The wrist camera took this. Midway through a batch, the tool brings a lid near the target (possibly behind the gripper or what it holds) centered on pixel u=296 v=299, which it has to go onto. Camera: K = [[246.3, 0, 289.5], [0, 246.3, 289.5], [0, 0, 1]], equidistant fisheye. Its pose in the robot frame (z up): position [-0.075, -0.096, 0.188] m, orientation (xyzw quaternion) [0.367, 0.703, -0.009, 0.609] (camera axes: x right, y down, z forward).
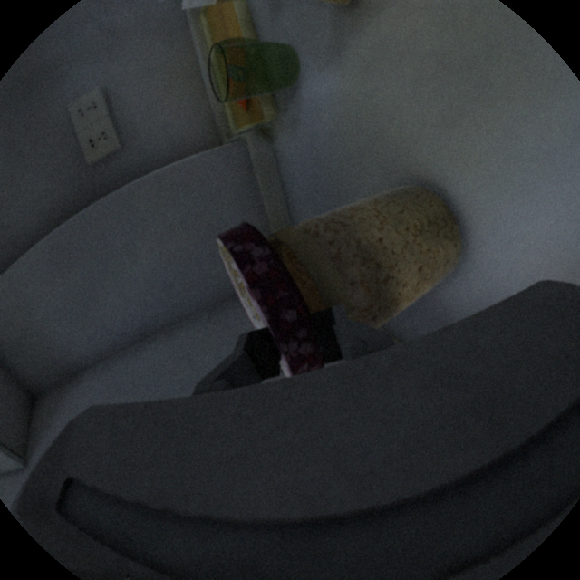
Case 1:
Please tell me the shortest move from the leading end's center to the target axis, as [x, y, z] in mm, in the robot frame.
[14.2, -1.2, 0.0]
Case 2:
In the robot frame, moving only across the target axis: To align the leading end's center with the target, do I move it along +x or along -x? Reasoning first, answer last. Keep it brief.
Move toward the bottom of the picture ≈ 5.3 mm, along [0.45, 0.89, 0.00]
Move to the far side ≈ 13.3 mm, along [0.89, -0.45, 0.00]
x: 5.3 × 0.45 + 13.3 × 0.89 = 14.2 mm
Answer: +x
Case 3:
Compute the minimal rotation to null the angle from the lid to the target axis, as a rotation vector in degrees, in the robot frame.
[1, 0, 0]
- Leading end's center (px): (277, 299)
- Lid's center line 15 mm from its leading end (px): (256, 310)
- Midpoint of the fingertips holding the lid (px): (295, 330)
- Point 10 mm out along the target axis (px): (283, 305)
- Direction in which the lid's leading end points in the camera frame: [0.86, -0.45, 0.26]
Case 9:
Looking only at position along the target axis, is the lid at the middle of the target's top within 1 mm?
No
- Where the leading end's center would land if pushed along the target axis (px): (297, 289)
